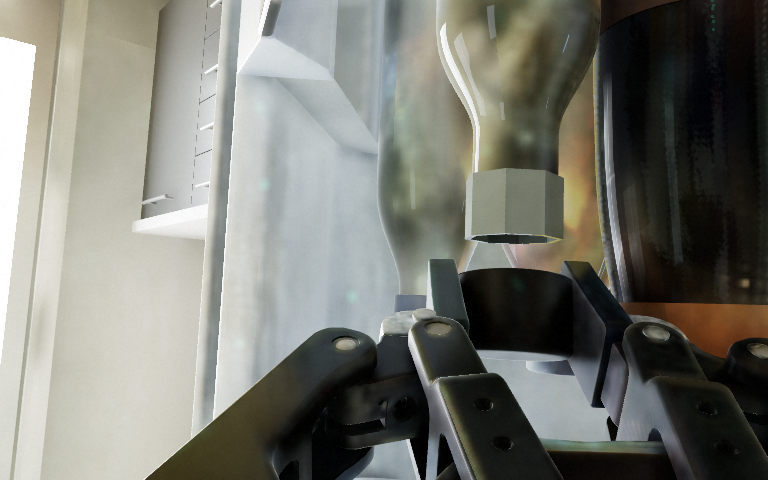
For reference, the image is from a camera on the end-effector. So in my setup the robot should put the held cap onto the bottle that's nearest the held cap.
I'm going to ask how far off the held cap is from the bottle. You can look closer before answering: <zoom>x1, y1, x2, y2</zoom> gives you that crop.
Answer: <zoom>430, 230, 600, 400</zoom>
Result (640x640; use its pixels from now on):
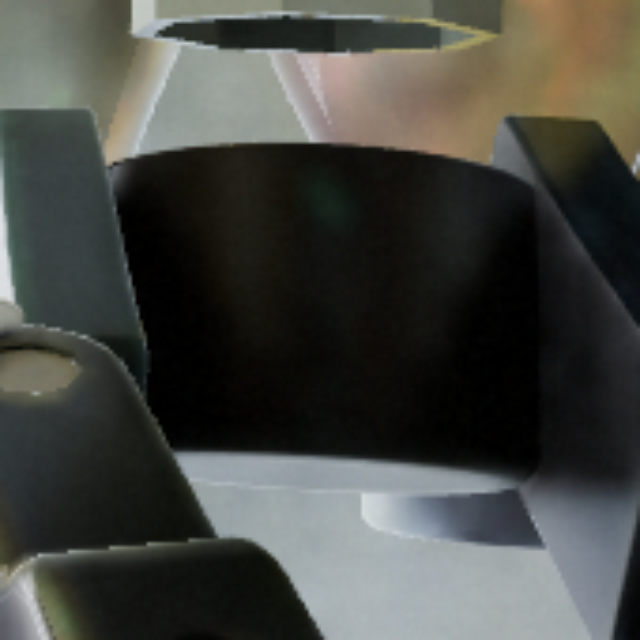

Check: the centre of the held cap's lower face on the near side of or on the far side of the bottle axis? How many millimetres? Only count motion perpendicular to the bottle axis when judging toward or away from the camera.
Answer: Can't tell exactly from this view: somewhere between 3.0 mm to the near side and 8.0 mm to the far side. I'd look again from closer, or from another side.

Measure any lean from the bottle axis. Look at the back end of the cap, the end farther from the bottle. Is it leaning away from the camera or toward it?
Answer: Toward it

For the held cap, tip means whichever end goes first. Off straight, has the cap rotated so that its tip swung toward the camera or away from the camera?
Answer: Away from the camera

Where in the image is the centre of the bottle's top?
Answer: (309, 37)

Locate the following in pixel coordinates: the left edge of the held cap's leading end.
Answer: (88, 179)

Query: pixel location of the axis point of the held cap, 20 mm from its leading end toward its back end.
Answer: (305, 476)

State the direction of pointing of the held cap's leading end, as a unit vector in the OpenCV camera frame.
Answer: [0.07, -0.97, 0.24]

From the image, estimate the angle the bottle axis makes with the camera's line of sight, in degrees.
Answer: 84°

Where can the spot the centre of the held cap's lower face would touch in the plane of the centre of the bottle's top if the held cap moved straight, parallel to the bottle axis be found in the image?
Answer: (312, 37)

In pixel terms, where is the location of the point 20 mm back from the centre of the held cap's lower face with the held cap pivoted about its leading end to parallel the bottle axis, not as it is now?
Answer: (307, 476)
